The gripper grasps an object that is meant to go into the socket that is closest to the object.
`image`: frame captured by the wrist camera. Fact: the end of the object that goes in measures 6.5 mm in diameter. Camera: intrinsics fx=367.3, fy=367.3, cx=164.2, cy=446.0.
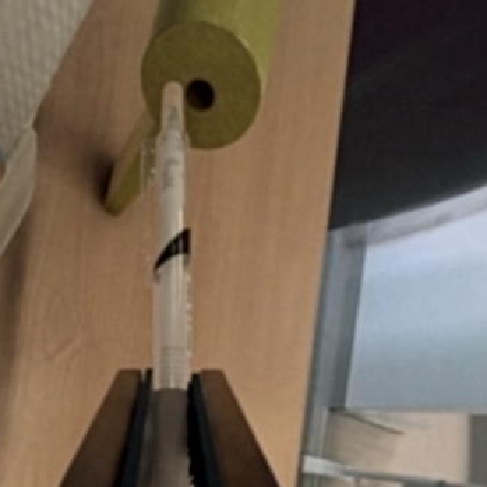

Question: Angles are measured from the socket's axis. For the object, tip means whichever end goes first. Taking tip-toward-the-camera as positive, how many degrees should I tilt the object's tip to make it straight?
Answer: 3 degrees

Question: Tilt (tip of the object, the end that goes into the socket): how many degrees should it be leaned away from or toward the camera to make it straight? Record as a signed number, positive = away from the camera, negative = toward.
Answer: -3°

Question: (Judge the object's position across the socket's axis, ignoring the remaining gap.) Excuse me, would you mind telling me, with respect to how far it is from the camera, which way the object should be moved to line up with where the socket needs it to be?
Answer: Farther from the camera

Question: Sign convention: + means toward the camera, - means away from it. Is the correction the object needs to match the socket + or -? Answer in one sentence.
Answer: The correction is -.

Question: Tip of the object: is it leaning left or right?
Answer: Left.

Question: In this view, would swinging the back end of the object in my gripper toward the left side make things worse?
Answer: No
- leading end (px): (172, 91)
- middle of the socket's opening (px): (200, 95)
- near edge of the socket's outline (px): (204, 80)
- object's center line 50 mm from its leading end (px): (172, 256)
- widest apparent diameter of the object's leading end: 21 px
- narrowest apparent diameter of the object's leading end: 20 px
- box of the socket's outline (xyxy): [185, 79, 214, 110]
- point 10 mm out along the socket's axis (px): (193, 124)
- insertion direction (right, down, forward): [0.22, -0.97, 0.08]

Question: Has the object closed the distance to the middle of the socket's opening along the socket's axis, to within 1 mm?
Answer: no
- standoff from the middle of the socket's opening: 9.0 mm
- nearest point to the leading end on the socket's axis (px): (193, 122)
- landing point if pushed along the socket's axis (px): (179, 63)
